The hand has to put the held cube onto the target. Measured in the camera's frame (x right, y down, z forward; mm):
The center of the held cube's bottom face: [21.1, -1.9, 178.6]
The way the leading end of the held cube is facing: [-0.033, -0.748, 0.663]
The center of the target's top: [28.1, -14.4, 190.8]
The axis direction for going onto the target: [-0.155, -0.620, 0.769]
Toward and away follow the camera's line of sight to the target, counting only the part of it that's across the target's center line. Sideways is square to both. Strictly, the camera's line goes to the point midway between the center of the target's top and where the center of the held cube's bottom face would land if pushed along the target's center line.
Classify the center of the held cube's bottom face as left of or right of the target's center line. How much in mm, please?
Left, 9.6 mm

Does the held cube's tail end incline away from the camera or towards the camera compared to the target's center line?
Away

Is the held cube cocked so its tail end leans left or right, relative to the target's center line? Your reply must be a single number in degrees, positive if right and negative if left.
-10
